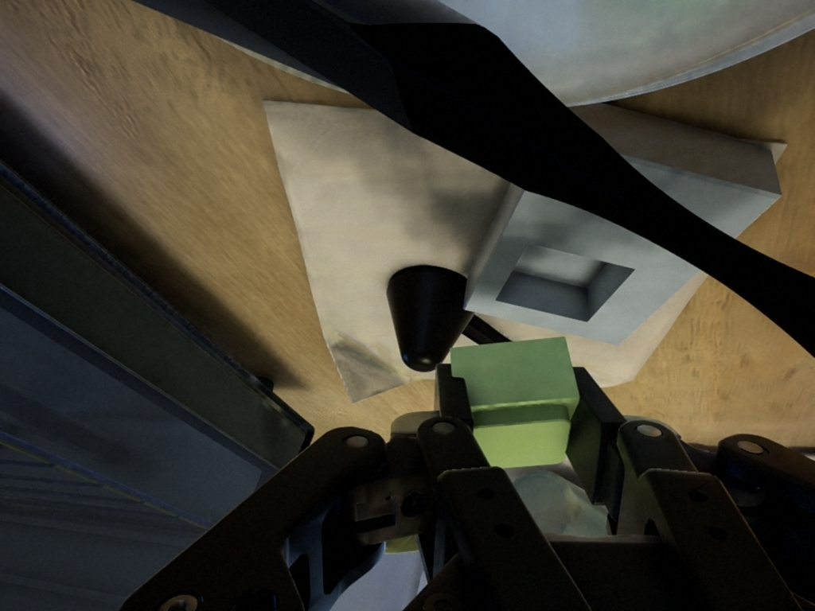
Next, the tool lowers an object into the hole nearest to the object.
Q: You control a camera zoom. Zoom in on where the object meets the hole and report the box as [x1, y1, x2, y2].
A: [300, 90, 700, 490]
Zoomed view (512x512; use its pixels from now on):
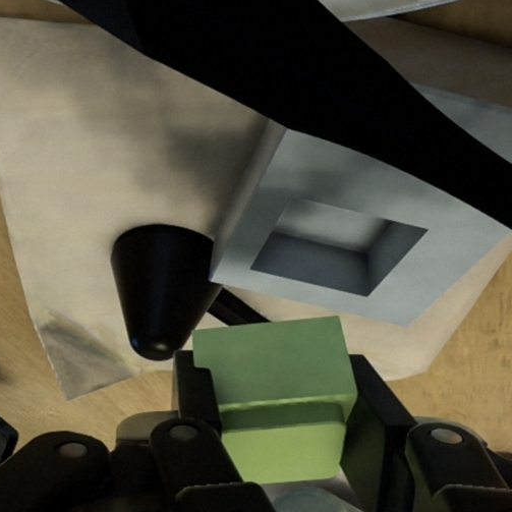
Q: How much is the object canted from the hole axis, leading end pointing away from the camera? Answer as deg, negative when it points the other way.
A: 6
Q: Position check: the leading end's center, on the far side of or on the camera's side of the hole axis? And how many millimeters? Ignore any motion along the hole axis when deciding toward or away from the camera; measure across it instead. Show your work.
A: Leading end at (265, 362), hole at (332, 250)
Gap along the axis ≈ 32.2 mm
Pushed straight in, it lands at (274, 249)
Its miss has a component of 1.1 px away from the camera
Scale that way ≈ 2.27 px/mm
Offset = 1.1 / 2.27 = 0.5 mm
=> far side, 0.5 mm
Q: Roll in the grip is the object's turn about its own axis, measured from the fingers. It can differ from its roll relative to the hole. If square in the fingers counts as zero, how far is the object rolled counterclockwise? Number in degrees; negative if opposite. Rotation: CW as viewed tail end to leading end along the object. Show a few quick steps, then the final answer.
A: Across its leading end, its midline runs from (197, 368) to (334, 355)
Square in the fingers, that would run from (197, 362) to (332, 361)
So it's rolled about 9° counterclockwise
=> 9
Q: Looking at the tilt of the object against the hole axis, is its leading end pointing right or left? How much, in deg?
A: left, 12°
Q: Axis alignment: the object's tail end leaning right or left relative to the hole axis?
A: right
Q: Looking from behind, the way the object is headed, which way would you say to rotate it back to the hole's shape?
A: Clockwise.
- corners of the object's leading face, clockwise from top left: (191, 329), (339, 314), (330, 390), (202, 402)
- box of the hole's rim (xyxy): [249, 196, 429, 297]
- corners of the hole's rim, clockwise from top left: (292, 196), (429, 229), (367, 297), (249, 269)
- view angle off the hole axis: 55°
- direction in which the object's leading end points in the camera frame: [-0.02, -0.77, 0.64]
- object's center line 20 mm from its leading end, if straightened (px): (258, 444)
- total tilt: 13°
